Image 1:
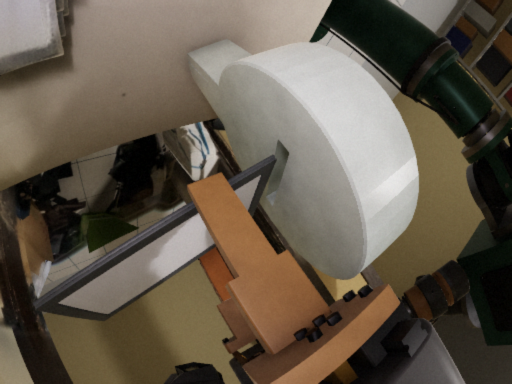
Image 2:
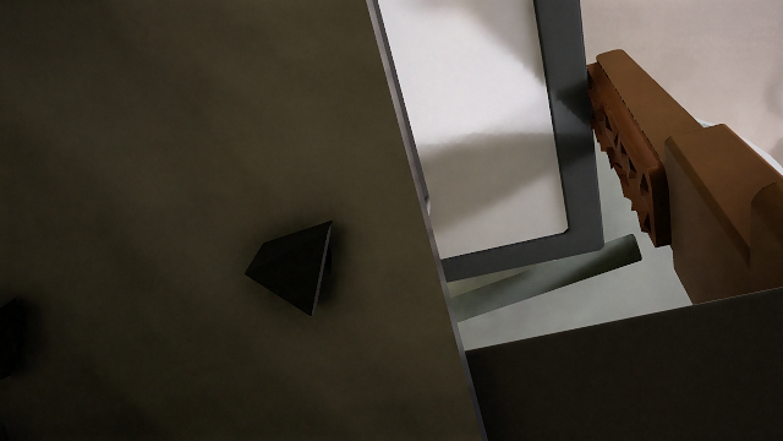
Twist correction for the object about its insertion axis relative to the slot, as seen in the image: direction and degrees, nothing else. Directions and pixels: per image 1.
clockwise 3°
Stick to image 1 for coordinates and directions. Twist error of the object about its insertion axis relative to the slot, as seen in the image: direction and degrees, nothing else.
counterclockwise 3°
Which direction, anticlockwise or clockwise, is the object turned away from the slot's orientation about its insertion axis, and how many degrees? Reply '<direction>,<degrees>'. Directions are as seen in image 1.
anticlockwise,3
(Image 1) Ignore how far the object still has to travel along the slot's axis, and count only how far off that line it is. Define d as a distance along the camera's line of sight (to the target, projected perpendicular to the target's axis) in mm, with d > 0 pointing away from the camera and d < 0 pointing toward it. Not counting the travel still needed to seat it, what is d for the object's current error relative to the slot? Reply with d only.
1.5
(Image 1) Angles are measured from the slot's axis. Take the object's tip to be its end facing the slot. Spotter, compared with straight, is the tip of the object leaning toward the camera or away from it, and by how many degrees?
Away from the camera, 16°
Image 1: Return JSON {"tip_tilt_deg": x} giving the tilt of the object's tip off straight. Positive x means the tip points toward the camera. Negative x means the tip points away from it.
{"tip_tilt_deg": -16}
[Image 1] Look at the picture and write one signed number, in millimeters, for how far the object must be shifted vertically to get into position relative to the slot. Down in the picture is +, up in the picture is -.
-2.7 mm
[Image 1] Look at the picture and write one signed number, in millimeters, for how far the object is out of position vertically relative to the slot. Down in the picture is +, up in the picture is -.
+2.7 mm
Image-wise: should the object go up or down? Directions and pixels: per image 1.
Up
